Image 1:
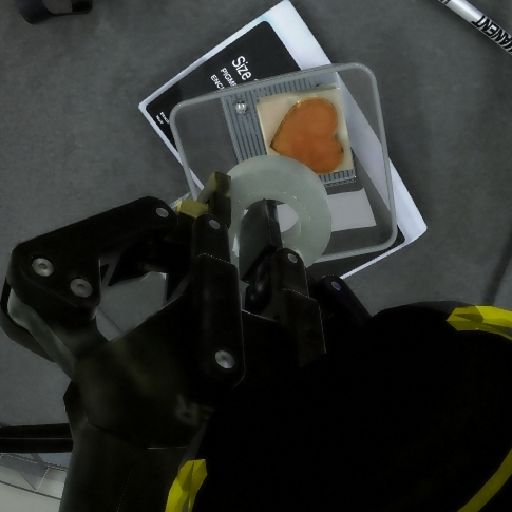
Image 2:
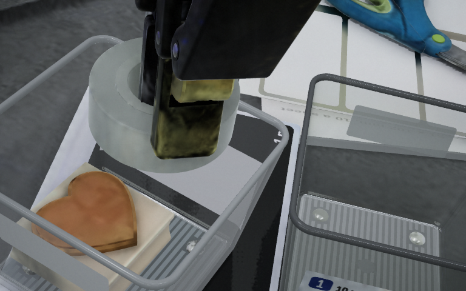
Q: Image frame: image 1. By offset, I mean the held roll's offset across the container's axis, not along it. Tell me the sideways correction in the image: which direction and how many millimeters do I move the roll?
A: Right, 7.5 mm

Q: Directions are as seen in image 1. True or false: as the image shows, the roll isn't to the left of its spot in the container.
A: False

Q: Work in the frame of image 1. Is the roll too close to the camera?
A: No.

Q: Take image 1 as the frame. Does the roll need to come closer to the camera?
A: Yes.

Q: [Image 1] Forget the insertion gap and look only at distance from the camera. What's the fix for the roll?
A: Move it toward the camera.
